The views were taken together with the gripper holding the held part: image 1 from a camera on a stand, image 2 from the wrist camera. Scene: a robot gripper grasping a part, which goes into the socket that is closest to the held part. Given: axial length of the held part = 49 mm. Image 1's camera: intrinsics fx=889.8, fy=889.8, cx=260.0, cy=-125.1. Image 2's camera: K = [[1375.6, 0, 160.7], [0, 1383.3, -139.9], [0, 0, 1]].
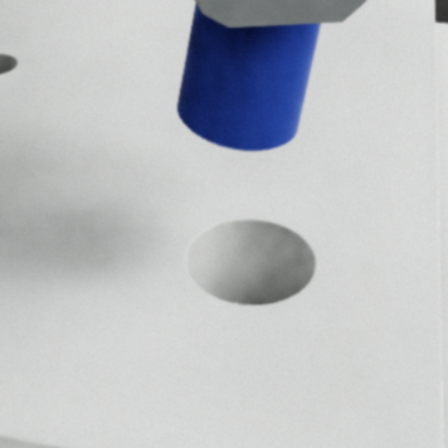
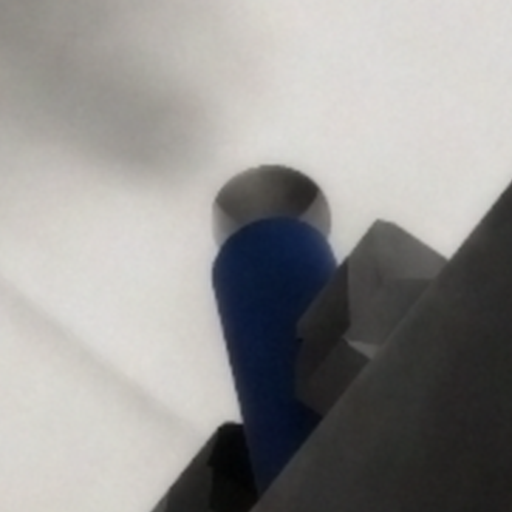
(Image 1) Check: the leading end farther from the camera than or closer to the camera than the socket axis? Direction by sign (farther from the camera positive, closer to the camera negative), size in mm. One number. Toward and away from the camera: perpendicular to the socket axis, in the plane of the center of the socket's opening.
+2
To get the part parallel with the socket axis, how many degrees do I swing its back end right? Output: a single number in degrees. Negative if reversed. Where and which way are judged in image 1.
-8
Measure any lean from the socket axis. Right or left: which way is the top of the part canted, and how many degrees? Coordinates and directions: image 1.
Right, 8 degrees
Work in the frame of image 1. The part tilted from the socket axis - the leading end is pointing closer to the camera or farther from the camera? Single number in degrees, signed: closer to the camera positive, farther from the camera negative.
0
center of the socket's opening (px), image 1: (250, 258)
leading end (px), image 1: (237, 118)
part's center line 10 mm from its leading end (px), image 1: (251, 48)
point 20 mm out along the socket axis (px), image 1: (256, 120)
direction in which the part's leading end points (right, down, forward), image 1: [-0.18, 0.95, 0.24]
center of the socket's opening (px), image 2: (270, 221)
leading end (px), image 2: (272, 269)
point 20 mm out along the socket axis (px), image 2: (279, 299)
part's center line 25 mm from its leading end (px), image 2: (313, 406)
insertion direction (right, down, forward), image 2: [0.02, -0.24, 0.97]
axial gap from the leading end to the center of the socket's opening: 19 mm
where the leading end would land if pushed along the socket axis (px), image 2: (264, 198)
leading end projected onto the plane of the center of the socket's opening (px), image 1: (232, 245)
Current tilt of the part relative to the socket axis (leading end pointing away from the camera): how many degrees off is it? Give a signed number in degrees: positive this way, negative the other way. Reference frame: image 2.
-6
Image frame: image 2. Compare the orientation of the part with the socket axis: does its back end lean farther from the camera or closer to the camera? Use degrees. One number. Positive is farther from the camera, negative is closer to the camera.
+6
